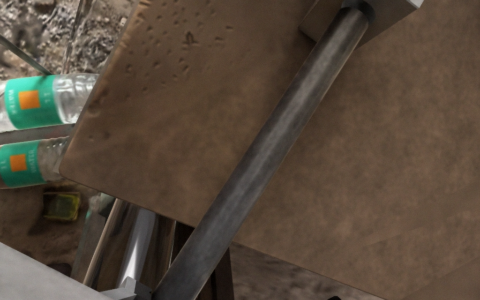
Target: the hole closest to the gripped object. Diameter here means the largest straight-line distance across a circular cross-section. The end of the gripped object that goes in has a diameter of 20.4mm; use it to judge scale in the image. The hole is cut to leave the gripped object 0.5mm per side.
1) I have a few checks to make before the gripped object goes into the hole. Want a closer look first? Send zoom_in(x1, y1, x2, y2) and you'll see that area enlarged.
zoom_in(280, 0, 410, 130)
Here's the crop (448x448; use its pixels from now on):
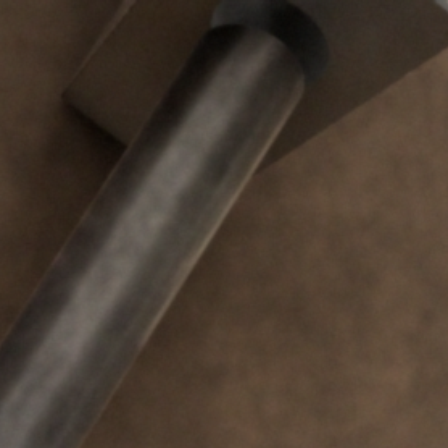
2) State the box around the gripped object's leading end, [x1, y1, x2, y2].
[197, 21, 306, 110]
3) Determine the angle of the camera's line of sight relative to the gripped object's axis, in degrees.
54°
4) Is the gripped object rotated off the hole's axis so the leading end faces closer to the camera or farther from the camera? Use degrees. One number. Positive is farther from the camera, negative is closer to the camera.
1
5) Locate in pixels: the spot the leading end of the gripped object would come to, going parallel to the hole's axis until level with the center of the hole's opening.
(259, 53)
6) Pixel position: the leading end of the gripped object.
(250, 67)
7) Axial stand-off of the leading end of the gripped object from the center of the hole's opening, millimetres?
3.2 mm
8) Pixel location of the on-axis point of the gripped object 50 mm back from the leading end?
(100, 299)
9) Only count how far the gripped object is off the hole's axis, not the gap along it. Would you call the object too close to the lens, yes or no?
No
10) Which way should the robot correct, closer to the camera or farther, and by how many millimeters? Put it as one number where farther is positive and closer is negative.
-3.7 mm
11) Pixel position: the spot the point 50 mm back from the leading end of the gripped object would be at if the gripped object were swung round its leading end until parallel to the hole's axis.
(101, 303)
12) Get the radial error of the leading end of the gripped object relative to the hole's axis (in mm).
3.7 mm
